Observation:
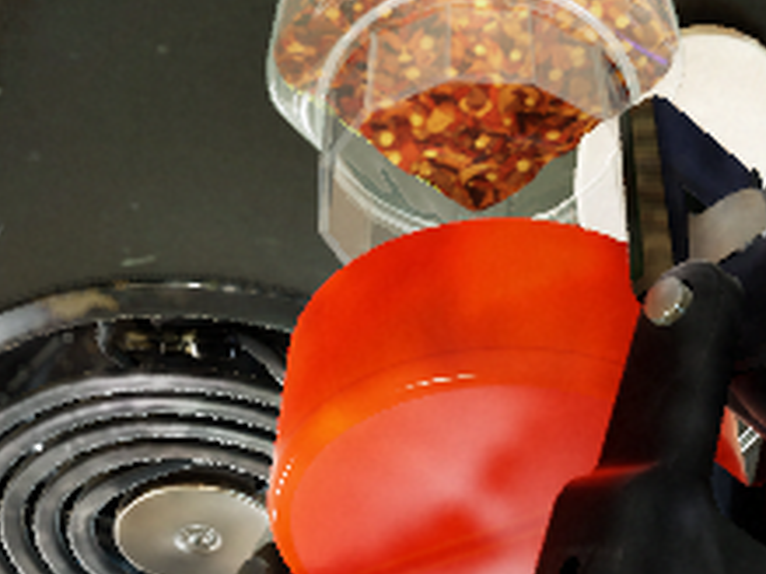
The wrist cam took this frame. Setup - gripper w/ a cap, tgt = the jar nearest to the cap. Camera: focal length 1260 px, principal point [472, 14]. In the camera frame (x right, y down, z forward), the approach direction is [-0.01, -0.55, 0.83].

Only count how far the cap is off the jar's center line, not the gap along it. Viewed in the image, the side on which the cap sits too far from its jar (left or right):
Right
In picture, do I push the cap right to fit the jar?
No
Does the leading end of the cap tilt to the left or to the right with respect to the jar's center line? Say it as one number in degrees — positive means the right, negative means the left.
+1
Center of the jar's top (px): [480, 205]
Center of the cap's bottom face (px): [505, 377]
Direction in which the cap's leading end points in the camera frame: [0.01, -0.56, 0.83]
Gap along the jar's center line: 33 mm
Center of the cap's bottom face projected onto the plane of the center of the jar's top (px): [497, 205]
